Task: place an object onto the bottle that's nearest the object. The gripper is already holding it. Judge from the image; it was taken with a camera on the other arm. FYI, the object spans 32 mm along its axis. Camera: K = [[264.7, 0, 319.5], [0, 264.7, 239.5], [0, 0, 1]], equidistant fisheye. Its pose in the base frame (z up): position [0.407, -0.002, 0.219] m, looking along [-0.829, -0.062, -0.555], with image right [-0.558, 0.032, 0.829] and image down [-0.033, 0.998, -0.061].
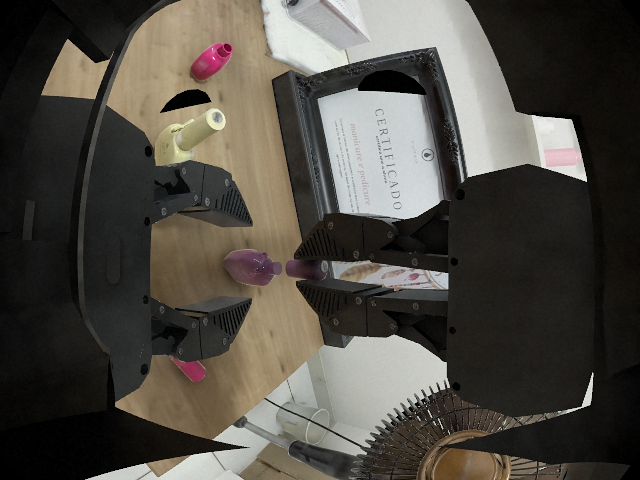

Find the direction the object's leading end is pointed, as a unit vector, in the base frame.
[-0.07, -0.02, -1.00]

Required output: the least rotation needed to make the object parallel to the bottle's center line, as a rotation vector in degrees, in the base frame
[1, -4, 0]

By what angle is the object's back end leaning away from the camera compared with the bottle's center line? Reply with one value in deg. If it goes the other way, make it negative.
-4

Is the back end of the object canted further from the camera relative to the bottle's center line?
no

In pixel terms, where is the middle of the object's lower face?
(291, 268)

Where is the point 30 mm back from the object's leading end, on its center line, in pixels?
(320, 269)

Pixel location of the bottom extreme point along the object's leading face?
(291, 277)

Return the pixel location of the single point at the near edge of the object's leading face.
(284, 268)

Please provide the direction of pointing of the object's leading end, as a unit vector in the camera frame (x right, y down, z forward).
[-0.79, 0.05, 0.62]

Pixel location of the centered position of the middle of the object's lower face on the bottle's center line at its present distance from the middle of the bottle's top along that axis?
(291, 268)

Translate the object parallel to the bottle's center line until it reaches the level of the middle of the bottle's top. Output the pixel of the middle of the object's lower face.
(278, 268)

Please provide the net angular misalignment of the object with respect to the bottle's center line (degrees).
4 degrees
